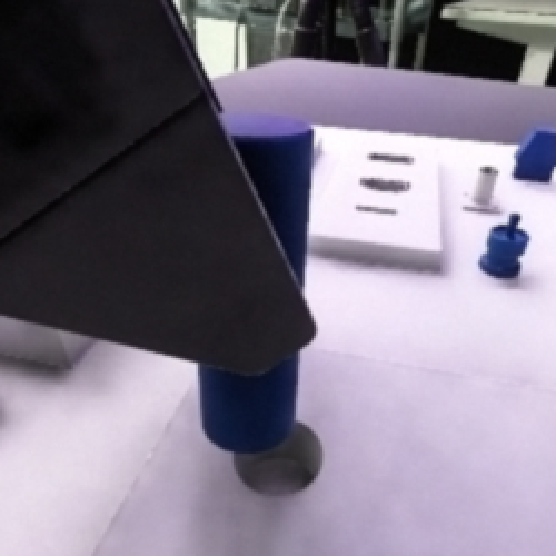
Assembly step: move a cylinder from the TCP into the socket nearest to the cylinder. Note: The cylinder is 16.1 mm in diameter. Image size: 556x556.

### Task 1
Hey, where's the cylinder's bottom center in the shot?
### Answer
[248, 418]
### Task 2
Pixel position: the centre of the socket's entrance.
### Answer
[278, 453]
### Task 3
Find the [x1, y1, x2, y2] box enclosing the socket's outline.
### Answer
[233, 417, 322, 495]
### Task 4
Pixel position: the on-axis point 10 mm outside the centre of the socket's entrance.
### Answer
[278, 418]
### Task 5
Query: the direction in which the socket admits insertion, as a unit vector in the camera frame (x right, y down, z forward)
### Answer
[-0.03, 0.82, 0.58]
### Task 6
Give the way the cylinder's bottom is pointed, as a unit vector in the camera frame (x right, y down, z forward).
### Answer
[-0.06, 0.87, 0.49]
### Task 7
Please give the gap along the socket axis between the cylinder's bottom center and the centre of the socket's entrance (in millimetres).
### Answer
10.6
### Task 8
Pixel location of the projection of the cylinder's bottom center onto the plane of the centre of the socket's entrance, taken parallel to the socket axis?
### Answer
[251, 455]
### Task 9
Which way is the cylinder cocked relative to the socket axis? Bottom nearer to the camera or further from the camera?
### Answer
Nearer
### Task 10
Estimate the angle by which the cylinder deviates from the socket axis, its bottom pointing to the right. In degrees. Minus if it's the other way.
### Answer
-2.1
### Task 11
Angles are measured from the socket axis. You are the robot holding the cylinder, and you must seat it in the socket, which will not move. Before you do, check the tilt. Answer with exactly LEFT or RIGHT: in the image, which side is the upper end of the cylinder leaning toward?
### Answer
RIGHT
